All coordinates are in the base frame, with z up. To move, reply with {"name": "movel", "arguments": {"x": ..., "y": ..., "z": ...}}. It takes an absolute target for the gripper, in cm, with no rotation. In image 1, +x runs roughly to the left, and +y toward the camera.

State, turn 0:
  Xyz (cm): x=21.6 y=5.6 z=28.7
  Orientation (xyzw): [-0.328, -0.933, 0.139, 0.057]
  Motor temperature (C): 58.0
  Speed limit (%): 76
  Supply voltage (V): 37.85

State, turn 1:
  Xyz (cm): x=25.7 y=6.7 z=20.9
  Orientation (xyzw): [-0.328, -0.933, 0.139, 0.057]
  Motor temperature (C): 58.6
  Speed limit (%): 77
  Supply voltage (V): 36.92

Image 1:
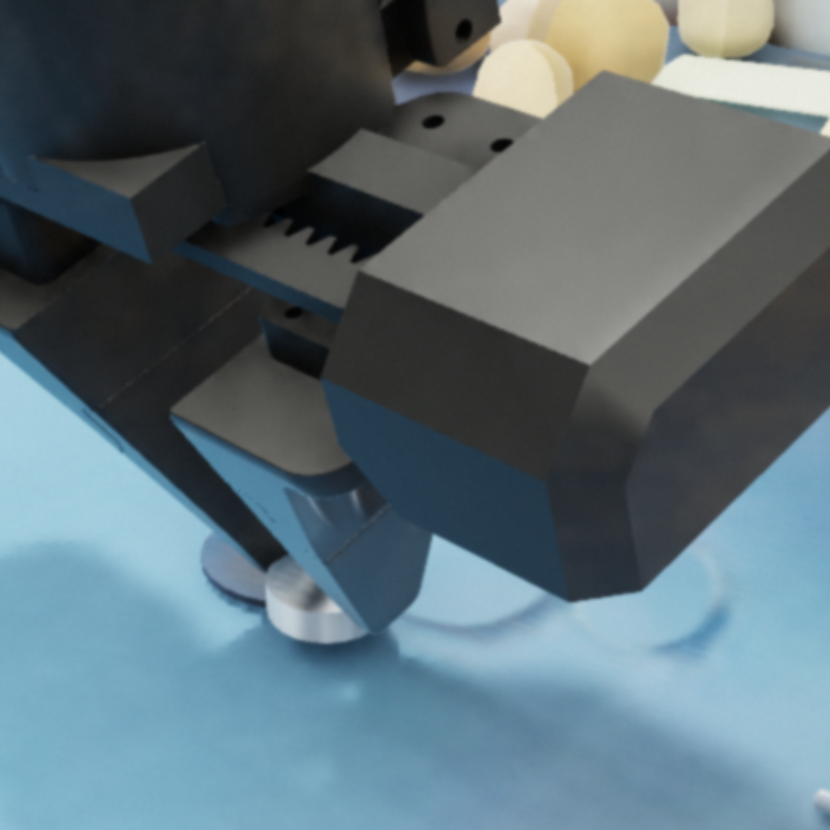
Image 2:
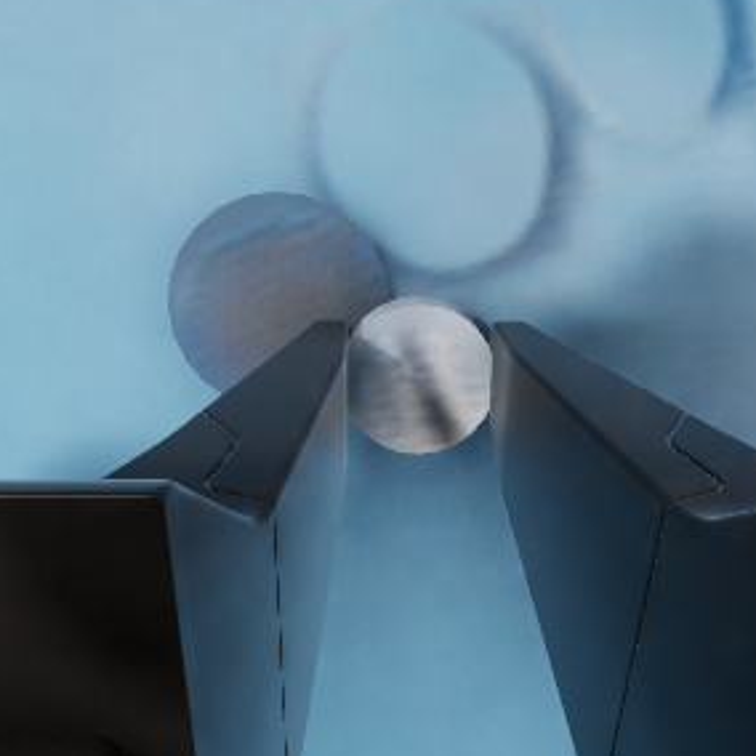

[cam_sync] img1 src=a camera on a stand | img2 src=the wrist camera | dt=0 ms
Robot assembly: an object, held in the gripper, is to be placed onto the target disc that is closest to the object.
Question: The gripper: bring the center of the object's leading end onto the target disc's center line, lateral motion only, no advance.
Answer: {"name": "movel", "arguments": {"x": 26.6, "y": 4.9, "z": 20.9}}
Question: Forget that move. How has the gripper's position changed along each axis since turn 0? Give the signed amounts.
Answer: x=4.1 y=1.1 z=-7.8
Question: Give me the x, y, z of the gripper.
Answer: x=25.7 y=6.7 z=20.9
